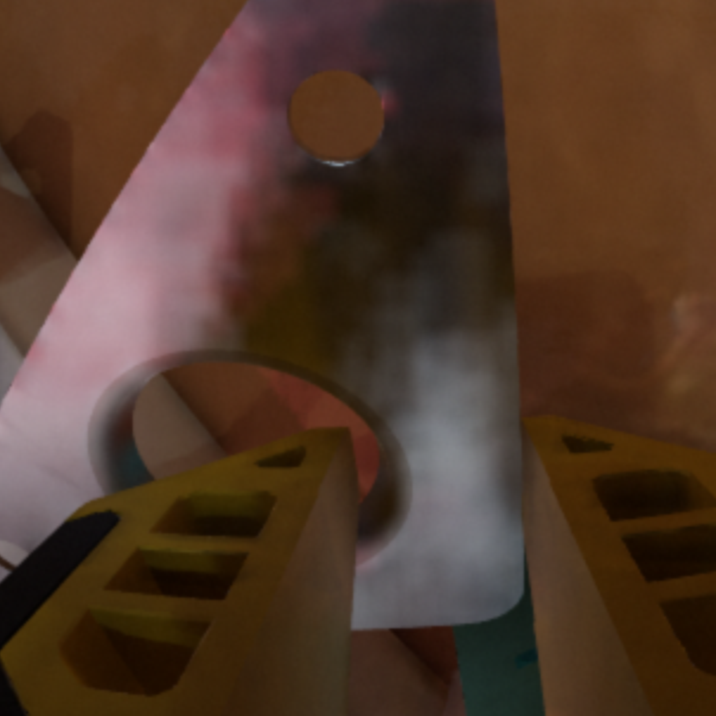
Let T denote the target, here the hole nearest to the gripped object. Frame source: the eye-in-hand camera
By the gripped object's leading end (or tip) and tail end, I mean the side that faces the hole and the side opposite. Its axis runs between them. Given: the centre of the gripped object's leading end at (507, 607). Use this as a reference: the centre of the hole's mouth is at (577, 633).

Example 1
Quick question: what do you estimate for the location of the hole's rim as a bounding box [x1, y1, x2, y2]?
[514, 591, 646, 670]
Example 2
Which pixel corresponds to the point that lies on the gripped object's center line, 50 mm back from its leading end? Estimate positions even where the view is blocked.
(229, 470)
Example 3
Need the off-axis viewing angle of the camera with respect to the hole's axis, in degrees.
35°
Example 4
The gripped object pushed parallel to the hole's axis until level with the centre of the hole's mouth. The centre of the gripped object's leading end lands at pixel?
(590, 637)
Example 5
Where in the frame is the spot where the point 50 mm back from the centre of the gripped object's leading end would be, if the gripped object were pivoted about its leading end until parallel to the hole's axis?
(251, 492)
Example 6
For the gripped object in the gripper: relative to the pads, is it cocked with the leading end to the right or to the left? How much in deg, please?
Right, 48°
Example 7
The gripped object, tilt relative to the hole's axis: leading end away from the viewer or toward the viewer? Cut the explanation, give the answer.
Toward
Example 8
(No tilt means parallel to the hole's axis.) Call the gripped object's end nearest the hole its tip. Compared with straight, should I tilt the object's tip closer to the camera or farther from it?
Farther from the camera.
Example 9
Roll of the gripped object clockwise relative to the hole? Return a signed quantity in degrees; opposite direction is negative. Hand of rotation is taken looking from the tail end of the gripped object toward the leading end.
-1
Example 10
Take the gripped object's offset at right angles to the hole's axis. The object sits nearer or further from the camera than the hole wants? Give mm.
Nearer, 3.0 mm.
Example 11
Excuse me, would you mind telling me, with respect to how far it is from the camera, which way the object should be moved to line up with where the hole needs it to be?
Farther from the camera
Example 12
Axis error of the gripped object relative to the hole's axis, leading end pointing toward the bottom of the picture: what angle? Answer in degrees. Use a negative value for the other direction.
1
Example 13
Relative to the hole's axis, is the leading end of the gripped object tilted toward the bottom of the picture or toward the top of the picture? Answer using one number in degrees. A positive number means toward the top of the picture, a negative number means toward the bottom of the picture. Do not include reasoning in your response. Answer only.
-1
